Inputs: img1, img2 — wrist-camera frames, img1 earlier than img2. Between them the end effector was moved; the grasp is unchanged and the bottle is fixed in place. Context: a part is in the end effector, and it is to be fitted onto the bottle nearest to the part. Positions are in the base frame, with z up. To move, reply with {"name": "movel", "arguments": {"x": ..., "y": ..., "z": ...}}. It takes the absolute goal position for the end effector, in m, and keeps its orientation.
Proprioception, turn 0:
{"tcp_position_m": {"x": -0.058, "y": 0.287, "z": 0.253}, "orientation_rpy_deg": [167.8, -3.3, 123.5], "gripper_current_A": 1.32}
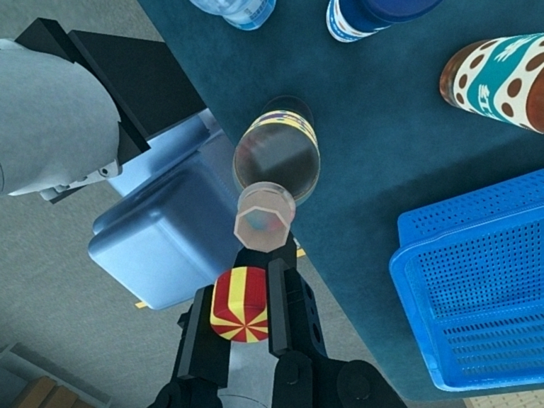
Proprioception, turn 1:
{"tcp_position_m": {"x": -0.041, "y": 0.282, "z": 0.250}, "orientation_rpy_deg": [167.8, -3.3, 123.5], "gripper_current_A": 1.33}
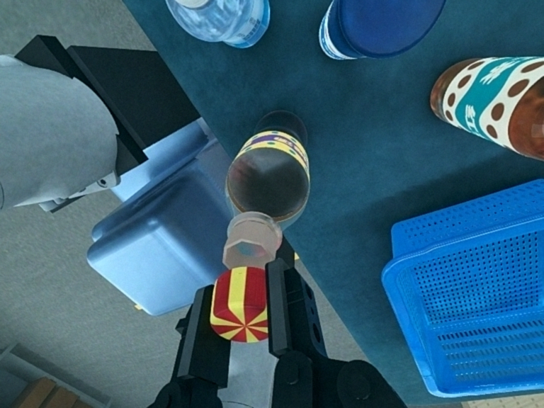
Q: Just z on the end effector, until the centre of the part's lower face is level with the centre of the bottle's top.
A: {"name": "movel", "arguments": {"x": -0.041, "y": 0.282, "z": 0.242}}
